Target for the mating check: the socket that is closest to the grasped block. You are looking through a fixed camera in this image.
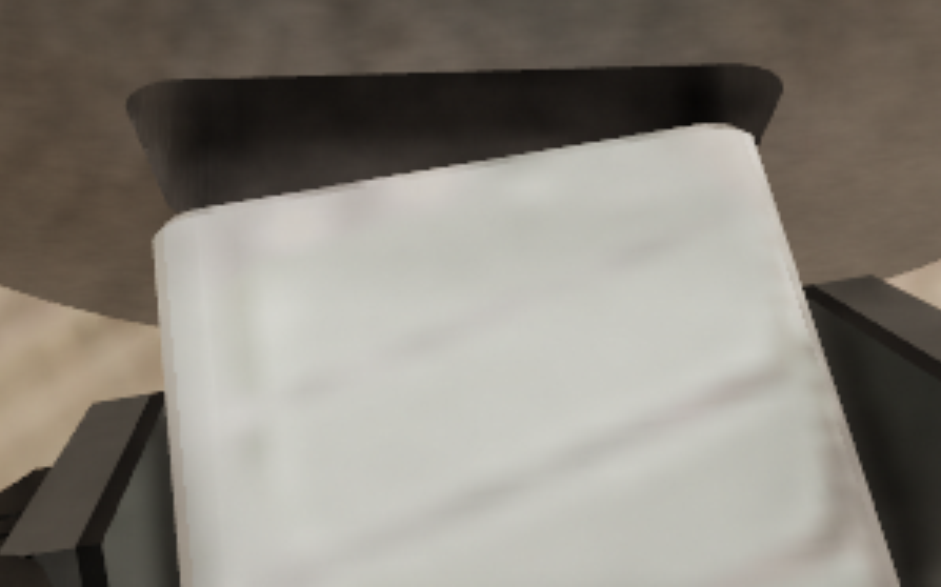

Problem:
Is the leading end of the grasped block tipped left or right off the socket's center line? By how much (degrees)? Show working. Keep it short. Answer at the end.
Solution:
Leading end at (451, 218)
30 mm back along its center line: (521, 568)
If it were straight, that would be at (468, 572)
The difference has a component of 53.5 px right
At about 12.55 px/mm, that's 53.5 / 12.55 = 4.3 mm
Its rear end leans asin(4.3 / 30) = 8° that way, so its leading end points left
Answer: Left, 8 degrees
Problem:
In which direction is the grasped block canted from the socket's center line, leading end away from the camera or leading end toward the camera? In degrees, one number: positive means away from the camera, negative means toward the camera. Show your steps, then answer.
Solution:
If it were straight, the grasped block would be seen about 68° from end-on
It's seen about 70° from end-on
Its rear end leans 70 - 68 = 2° away from the camera, so its leading end points toward the camera
Answer: -2
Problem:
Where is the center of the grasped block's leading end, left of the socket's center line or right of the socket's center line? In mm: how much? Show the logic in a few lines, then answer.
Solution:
Leading end at (451, 218), socket at (448, 152)
Gap along the axis ≈ 6.8 mm
Pushed straight in, it lands at (448, 150)
Its miss has a component of 0.1 px right
Scale that way ≈ 10.68 px/mm
Offset = 0.1 / 10.68 = 0.0 mm
Answer: 0.0 mm
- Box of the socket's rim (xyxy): [114, 62, 796, 222]
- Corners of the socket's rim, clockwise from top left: (114, 81), (796, 62), (728, 211), (174, 222)
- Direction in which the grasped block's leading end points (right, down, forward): [-0.13, -0.84, 0.53]
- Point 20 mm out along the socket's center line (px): (458, 364)
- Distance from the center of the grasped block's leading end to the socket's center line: 0.3 mm
